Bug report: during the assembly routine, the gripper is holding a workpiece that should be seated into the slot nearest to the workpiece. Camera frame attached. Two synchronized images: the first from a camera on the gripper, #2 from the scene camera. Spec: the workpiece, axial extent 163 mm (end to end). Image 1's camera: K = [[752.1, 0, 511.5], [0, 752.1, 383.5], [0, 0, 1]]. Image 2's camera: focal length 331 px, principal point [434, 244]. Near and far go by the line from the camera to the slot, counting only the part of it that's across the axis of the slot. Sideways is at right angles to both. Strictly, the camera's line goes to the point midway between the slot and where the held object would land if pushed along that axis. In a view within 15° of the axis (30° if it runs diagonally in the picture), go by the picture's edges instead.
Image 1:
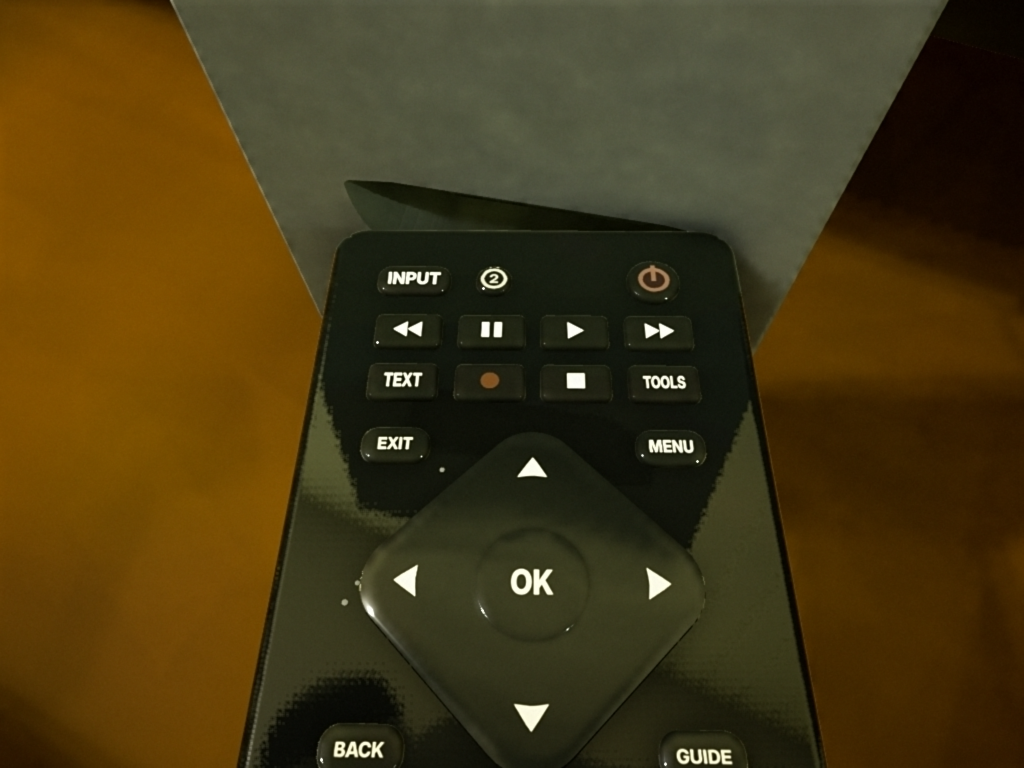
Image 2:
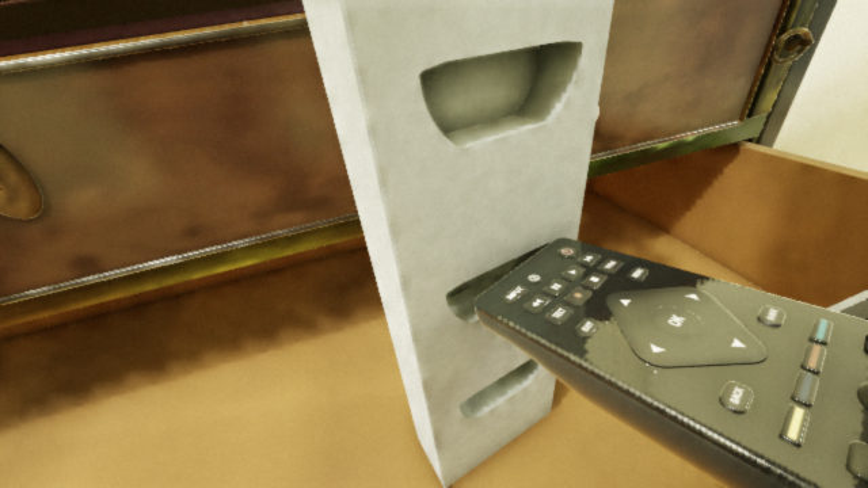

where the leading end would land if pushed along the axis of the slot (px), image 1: [540, 243]
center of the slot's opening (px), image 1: [527, 250]
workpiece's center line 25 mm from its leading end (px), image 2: [581, 311]
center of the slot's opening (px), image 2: [506, 284]
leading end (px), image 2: [520, 285]
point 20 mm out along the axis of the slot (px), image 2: [543, 313]
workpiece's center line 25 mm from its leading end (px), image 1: [532, 416]
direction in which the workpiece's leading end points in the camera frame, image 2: [-0.64, -0.27, 0.72]
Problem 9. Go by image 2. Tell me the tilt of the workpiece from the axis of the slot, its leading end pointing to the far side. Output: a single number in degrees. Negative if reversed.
-2
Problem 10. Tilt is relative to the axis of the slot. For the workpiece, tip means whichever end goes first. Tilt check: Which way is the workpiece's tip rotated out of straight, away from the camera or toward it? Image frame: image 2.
The tip is rotated 2° toward the camera.
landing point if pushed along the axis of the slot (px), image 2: [510, 277]
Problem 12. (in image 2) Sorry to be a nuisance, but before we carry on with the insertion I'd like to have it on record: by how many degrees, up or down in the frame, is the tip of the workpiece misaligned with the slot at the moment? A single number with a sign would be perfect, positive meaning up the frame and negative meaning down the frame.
-13°
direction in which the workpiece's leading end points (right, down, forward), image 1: [0.02, -0.84, 0.54]
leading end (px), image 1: [532, 272]
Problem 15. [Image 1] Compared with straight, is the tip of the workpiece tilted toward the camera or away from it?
The tip is tilted 8° away from the camera.
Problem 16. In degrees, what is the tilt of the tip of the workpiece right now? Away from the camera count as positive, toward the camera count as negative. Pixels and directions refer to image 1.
+8°
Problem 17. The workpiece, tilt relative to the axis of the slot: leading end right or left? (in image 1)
left
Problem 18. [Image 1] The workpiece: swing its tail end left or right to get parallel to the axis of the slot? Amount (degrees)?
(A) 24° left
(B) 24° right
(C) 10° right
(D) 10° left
D
